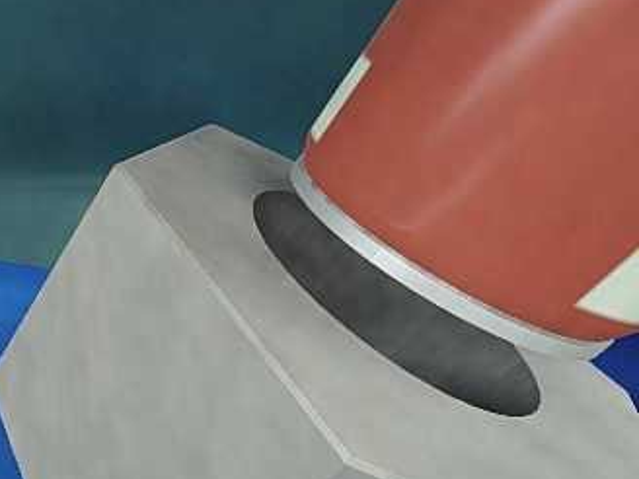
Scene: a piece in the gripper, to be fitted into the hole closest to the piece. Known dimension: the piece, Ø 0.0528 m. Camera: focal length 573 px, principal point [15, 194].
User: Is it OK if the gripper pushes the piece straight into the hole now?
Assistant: Not yet. Swing the piece's tail end 4° down in the image, pivoting on its leading end. Then push it straight in.
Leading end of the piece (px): [429, 242]
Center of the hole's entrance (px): [385, 283]
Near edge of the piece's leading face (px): [393, 278]
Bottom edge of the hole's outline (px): [541, 402]
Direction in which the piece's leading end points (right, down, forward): [-0.33, 0.81, 0.49]
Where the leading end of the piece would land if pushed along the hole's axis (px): [386, 284]
